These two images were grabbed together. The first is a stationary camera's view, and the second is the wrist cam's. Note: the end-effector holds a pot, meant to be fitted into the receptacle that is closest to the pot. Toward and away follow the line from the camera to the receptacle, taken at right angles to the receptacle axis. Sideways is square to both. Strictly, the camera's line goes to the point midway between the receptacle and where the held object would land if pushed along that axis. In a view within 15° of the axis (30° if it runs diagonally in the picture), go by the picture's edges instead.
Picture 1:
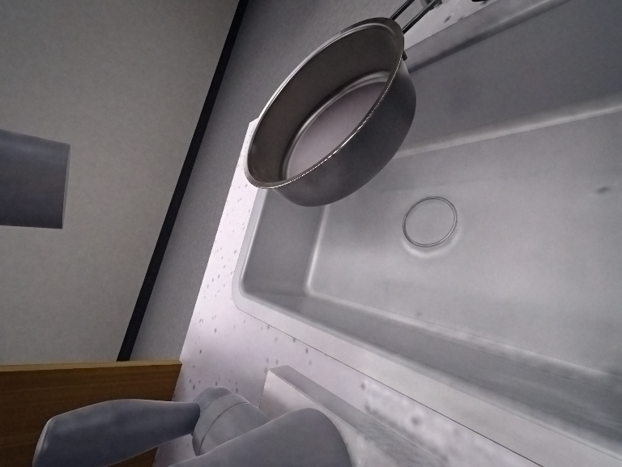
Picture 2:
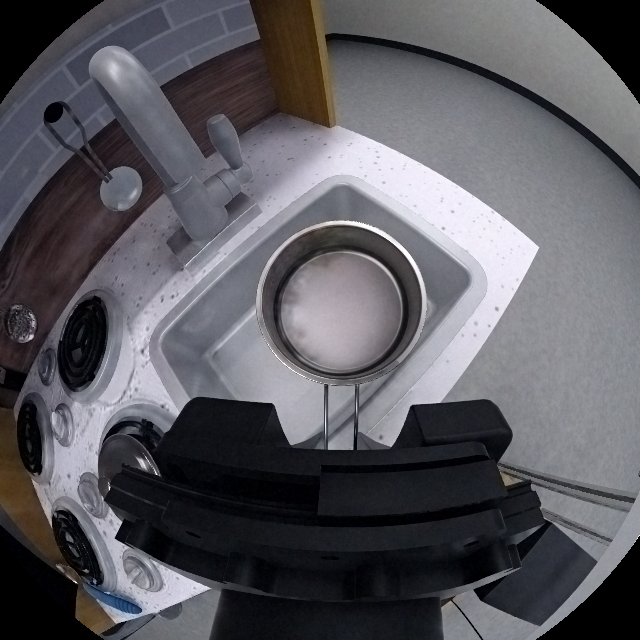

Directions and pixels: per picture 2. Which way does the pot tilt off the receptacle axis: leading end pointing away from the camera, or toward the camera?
Away

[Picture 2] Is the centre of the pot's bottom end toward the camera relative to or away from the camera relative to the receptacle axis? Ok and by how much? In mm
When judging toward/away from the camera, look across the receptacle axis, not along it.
15 mm toward

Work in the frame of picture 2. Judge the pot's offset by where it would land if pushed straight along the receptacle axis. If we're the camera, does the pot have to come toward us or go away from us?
away from us

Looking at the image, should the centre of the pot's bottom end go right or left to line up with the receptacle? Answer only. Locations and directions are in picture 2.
Left

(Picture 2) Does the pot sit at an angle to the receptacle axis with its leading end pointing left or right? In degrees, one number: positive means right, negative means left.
-1
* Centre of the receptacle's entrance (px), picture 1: (371, 191)
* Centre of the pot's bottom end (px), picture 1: (339, 141)
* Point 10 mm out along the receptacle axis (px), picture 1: (361, 183)
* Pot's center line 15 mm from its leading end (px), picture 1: (324, 123)
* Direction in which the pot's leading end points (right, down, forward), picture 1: [0.63, 0.41, 0.66]
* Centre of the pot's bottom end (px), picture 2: (341, 308)
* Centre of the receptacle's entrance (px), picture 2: (306, 309)
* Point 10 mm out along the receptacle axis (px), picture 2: (303, 304)
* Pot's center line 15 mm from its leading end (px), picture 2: (341, 302)
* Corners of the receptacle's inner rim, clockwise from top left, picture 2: (154, 342), (340, 179), (478, 276), (261, 496)
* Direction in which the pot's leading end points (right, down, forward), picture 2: [0.07, 0.19, 0.98]
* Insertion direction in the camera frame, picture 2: [0.13, 0.32, 0.94]
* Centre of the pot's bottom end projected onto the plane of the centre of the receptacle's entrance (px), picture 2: (342, 317)
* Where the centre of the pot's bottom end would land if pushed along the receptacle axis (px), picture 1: (359, 157)
